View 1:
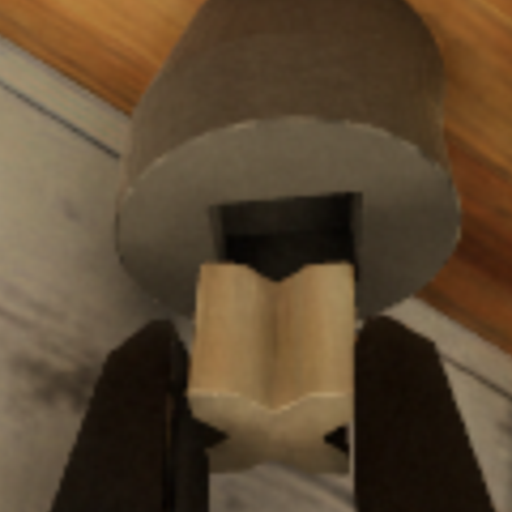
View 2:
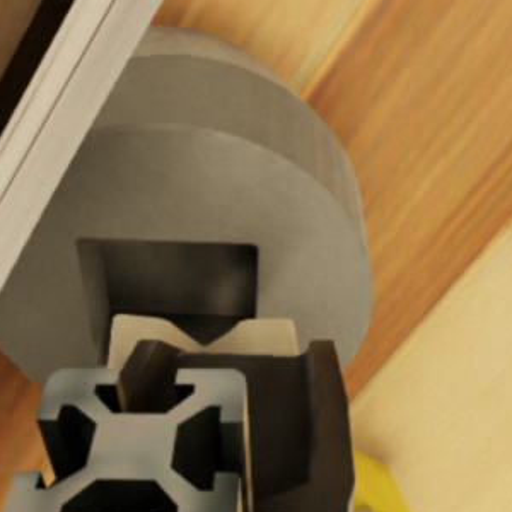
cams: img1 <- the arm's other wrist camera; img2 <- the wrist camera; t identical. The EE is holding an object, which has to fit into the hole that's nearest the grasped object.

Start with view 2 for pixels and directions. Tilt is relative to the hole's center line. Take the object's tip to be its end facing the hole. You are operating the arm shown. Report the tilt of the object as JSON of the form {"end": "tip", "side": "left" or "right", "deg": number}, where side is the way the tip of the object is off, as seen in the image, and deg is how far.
{"end": "tip", "side": "left", "deg": 5}
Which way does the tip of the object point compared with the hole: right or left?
Left
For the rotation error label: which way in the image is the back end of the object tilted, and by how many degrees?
Right, 5°
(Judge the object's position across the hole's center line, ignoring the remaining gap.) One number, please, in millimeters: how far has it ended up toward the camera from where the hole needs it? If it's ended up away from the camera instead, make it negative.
+3.4 mm
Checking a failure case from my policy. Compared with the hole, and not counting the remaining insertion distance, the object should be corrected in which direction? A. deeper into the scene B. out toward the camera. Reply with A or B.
A
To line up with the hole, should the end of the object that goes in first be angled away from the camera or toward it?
toward
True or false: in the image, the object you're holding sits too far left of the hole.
False
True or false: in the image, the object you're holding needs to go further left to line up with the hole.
True
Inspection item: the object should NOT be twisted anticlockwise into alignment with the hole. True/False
False
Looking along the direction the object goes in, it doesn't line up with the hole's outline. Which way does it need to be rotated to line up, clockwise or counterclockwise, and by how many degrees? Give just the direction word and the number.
counterclockwise 3
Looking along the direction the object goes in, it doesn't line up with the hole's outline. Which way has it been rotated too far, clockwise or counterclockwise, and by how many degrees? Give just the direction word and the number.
clockwise 3
